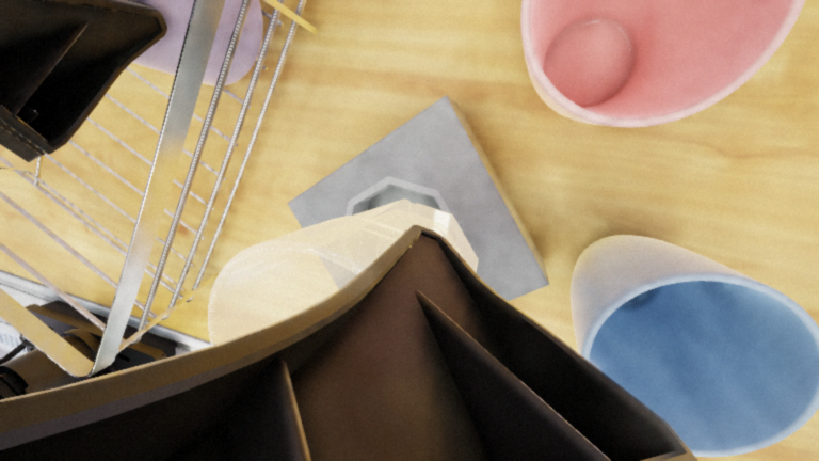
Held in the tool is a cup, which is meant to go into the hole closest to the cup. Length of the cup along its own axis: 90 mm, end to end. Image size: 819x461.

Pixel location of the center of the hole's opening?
(398, 242)
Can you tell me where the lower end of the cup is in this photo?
(415, 260)
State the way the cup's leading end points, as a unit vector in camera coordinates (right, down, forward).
[0.35, -0.30, 0.89]
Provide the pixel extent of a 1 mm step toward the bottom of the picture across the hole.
1.5
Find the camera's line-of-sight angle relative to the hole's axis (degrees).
24
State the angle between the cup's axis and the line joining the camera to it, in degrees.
30
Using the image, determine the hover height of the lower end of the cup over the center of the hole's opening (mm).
33.7
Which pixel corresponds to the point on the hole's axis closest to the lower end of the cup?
(379, 259)
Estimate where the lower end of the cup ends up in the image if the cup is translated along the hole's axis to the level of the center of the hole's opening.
(429, 242)
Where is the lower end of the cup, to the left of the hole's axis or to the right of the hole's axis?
right
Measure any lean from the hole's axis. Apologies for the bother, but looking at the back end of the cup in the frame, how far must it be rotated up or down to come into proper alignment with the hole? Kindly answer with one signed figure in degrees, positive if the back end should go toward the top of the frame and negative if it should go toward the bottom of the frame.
+4°
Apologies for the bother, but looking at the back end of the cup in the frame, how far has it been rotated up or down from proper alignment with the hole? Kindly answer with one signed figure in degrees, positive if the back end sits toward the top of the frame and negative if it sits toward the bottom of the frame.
-4°
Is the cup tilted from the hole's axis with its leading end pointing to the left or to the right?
right
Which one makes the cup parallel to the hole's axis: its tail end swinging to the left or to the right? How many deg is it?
5° right
